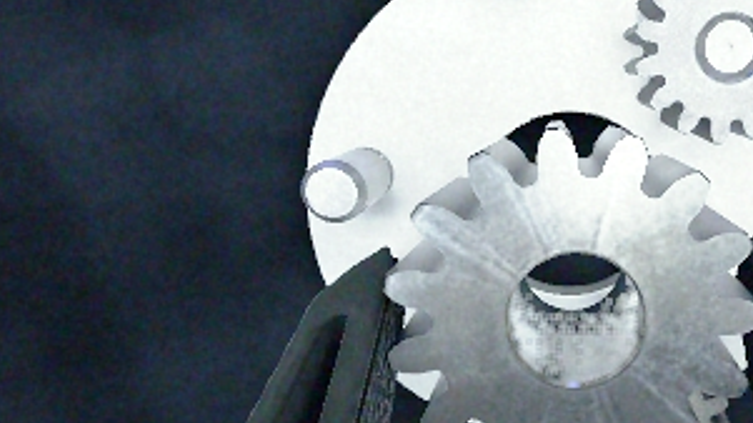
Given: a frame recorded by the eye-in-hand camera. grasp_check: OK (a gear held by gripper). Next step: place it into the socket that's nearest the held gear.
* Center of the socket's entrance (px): (570,206)
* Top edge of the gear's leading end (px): (571,120)
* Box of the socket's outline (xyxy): [476, 111, 664, 295]
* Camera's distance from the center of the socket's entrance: 16.6 cm
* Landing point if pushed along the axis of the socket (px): (566,178)
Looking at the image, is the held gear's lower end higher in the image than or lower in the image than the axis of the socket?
Higher
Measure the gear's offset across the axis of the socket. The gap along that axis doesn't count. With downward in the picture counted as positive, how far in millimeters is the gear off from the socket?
-7 mm
